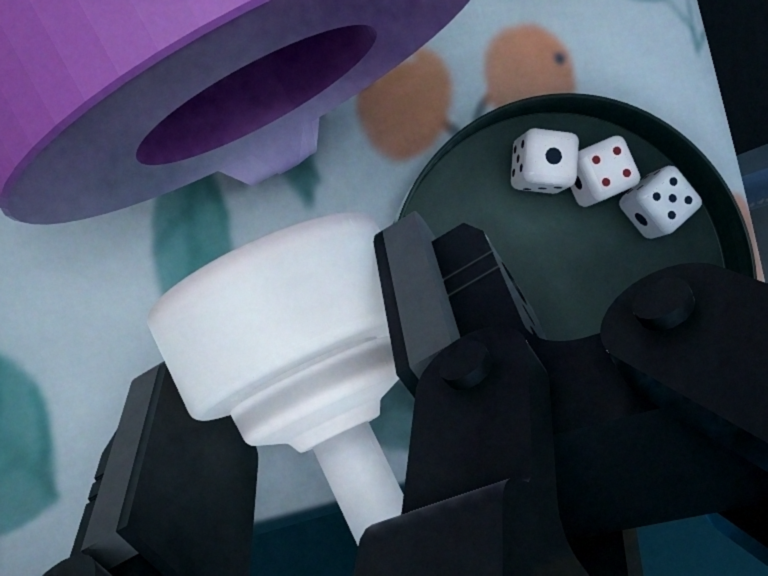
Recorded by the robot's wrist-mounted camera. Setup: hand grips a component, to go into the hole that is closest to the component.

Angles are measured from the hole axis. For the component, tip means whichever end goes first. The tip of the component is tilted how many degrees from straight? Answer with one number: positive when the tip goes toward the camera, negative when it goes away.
-11°
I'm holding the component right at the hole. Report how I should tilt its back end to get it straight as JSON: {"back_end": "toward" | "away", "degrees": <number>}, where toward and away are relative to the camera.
{"back_end": "away", "degrees": 11}
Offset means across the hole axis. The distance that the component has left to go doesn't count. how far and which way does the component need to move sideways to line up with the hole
11.2 mm right
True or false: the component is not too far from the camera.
False
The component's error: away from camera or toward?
Away from the camera.
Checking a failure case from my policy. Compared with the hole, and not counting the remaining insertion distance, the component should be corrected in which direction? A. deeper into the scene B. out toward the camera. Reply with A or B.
B
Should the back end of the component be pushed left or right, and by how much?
Right, 3°
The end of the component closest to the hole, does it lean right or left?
It leans right.
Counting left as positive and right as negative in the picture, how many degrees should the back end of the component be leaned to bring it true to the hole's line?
-3°
